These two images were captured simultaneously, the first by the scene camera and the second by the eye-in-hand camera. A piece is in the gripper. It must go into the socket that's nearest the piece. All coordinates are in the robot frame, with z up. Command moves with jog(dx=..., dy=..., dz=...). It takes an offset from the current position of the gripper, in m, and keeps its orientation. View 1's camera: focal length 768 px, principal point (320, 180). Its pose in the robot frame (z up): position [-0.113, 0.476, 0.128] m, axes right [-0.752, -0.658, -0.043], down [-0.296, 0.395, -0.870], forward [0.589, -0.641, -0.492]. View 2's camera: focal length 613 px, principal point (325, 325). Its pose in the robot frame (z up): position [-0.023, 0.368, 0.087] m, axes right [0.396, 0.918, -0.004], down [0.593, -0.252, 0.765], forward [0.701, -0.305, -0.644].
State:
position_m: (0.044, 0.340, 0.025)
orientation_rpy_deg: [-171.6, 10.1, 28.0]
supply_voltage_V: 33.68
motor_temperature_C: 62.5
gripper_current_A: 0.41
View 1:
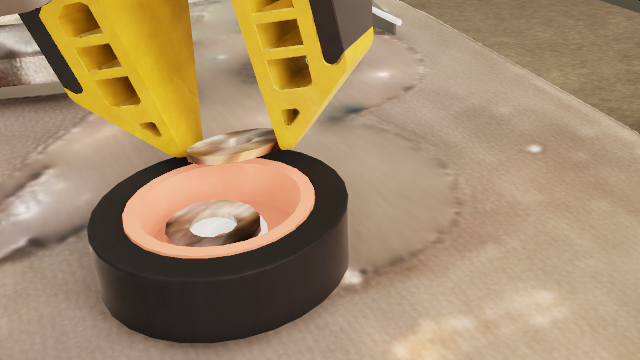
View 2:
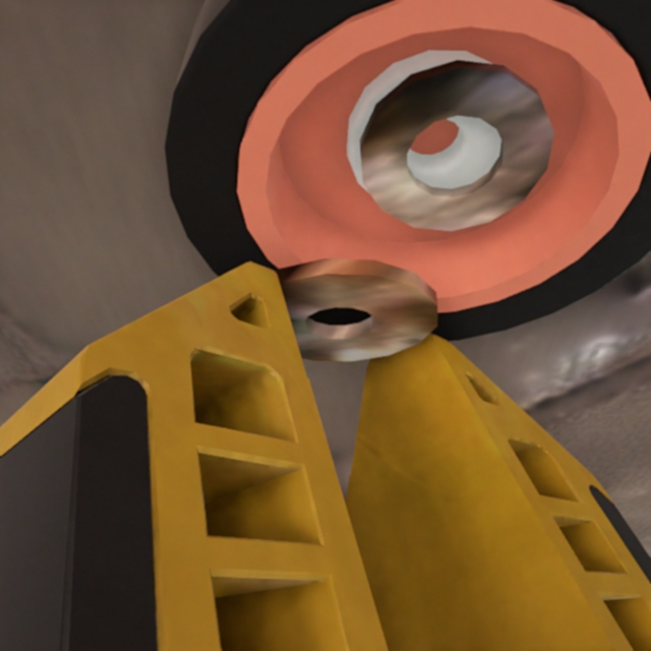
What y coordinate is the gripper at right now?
0.340 m

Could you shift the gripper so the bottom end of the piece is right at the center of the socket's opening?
jog(dx=-0.013, dy=0.019, dz=-0.004)
